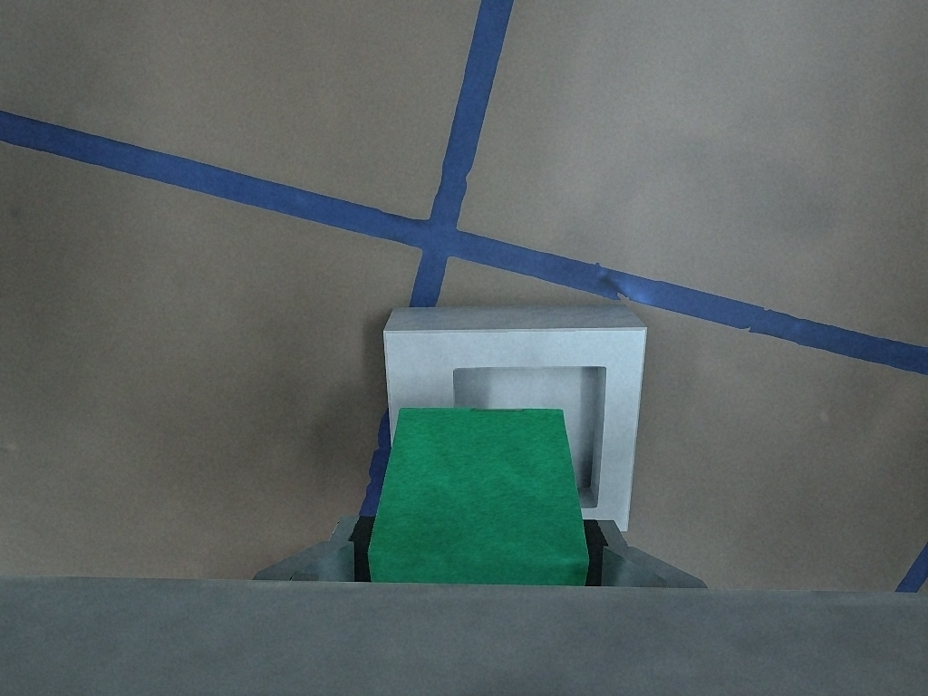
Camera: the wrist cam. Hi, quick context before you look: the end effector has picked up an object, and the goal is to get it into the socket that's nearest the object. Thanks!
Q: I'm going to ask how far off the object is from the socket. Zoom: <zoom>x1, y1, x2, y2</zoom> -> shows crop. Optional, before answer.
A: <zoom>260, 230, 680, 650</zoom>
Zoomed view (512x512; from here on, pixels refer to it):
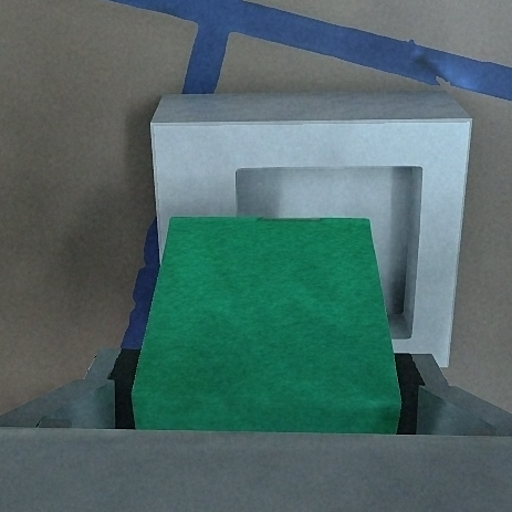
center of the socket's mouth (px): (326, 257)
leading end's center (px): (268, 299)
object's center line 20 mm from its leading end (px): (270, 363)
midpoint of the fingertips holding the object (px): (264, 377)
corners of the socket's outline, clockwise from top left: (233, 167), (424, 165), (411, 339), (238, 341)
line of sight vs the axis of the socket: 30°
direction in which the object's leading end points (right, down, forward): [0.01, -0.52, 0.85]
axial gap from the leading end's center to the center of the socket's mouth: 26.6 mm
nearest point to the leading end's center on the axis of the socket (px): (337, 310)
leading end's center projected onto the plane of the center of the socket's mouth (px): (267, 247)
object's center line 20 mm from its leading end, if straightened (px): (270, 349)

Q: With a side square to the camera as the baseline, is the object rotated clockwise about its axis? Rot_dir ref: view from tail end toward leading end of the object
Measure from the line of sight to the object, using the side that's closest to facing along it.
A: yes

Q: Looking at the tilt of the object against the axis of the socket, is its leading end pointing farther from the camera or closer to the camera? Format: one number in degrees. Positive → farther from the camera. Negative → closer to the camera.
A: -11

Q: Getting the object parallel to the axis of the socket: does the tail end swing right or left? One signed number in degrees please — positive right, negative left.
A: 1

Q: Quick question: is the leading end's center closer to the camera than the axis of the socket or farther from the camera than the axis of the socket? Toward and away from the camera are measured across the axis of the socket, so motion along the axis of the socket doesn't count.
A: closer

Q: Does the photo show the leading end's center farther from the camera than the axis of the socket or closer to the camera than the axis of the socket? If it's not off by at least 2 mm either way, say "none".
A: closer

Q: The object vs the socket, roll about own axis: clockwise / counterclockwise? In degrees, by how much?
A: 1° clockwise

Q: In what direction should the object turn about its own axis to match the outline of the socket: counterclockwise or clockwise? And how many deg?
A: 1° counterclockwise
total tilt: 11°
